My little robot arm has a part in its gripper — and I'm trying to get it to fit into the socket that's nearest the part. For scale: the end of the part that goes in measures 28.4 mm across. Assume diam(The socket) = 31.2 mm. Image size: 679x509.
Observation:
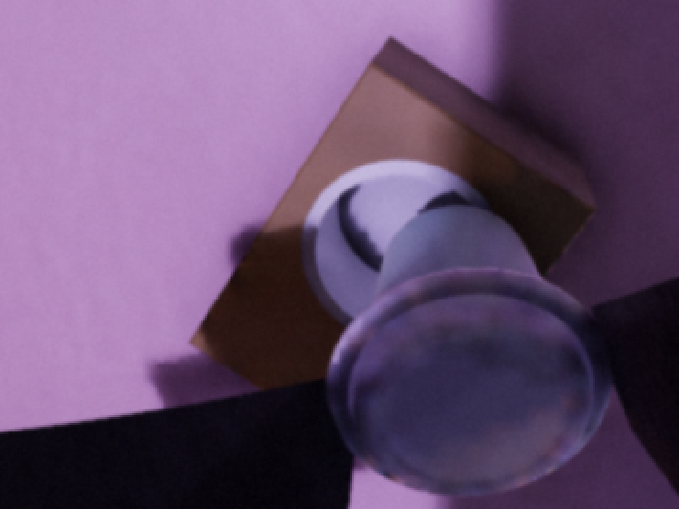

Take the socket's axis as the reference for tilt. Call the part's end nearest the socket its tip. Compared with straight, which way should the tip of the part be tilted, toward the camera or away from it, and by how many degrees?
Away from the camera, 2°
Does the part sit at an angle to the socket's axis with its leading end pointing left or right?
left
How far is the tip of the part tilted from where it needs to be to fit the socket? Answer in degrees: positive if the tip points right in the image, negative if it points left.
-7°
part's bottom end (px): (454, 266)
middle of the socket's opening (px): (402, 257)
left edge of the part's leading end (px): (384, 256)
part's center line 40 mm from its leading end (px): (473, 410)
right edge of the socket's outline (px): (491, 273)
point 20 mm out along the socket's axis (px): (389, 311)
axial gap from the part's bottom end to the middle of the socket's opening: 1.5 mm
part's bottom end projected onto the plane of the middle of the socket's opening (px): (455, 262)
